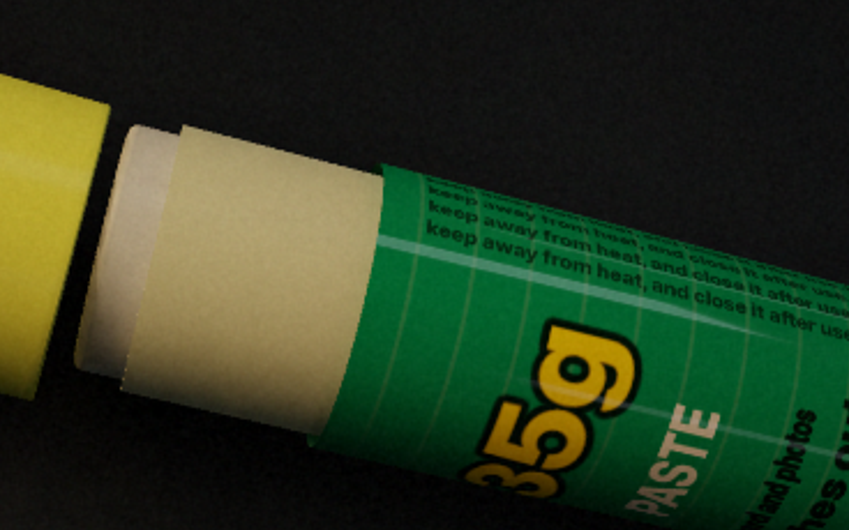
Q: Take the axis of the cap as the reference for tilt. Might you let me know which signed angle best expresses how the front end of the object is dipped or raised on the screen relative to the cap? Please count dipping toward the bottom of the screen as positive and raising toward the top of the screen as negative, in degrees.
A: +2°
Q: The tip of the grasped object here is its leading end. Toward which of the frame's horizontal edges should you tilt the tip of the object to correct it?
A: Toward the top edge
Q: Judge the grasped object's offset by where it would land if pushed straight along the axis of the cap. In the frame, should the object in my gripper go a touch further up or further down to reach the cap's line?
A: down
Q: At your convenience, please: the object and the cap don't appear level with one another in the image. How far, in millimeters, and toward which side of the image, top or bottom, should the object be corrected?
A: Toward the bottom, 2 mm
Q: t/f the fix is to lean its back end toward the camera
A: false
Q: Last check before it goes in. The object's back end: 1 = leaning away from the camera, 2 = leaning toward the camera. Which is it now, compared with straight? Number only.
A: 2
